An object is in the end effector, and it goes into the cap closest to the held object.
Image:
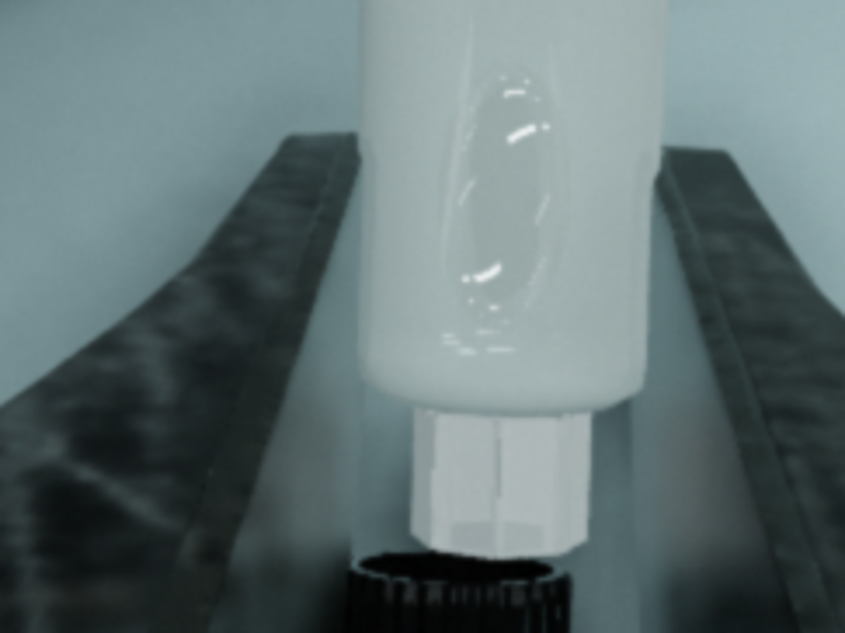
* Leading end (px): (499, 536)
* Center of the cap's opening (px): (456, 566)
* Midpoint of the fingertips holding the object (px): (503, 324)
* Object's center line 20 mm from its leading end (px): (507, 251)
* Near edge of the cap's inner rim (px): (454, 583)
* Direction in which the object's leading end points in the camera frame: [-0.03, 0.99, 0.11]
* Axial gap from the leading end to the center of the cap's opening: 2.2 mm
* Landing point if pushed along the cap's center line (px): (497, 568)
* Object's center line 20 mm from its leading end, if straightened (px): (511, 250)

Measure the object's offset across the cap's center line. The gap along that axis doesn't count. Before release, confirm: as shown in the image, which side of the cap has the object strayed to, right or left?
Right

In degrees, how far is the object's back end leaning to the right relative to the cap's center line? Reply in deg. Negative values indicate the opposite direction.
-1

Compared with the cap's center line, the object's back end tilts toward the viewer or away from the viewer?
Toward
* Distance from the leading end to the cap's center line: 2.9 mm
